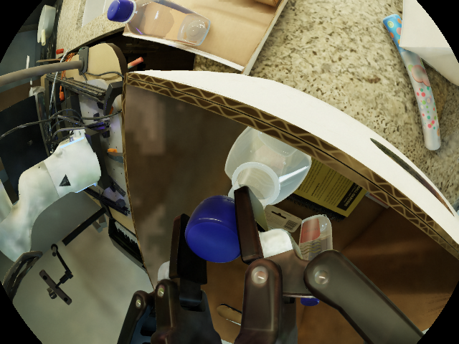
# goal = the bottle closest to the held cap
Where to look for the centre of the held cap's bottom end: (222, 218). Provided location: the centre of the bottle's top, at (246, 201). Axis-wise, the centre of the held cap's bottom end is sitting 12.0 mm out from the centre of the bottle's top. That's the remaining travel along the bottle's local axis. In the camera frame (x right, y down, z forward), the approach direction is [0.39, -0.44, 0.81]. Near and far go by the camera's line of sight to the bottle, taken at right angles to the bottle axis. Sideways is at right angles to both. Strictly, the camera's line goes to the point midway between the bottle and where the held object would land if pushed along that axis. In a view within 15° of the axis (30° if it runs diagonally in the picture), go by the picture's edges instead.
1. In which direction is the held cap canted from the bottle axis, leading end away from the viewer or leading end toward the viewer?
away
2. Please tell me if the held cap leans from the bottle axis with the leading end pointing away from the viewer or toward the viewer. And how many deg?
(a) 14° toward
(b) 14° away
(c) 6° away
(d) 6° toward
b
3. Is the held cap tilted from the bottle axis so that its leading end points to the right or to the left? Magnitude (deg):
left, 9°
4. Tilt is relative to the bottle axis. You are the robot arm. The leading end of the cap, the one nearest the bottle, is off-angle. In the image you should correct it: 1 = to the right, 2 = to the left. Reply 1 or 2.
1
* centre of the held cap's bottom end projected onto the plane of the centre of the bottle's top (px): (230, 205)
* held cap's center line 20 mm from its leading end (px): (214, 241)
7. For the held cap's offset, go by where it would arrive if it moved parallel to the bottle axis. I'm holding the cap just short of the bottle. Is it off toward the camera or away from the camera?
It's off away from the camera.
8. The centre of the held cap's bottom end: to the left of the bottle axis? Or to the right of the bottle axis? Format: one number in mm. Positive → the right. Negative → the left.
-6.7
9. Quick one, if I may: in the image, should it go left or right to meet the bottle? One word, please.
right
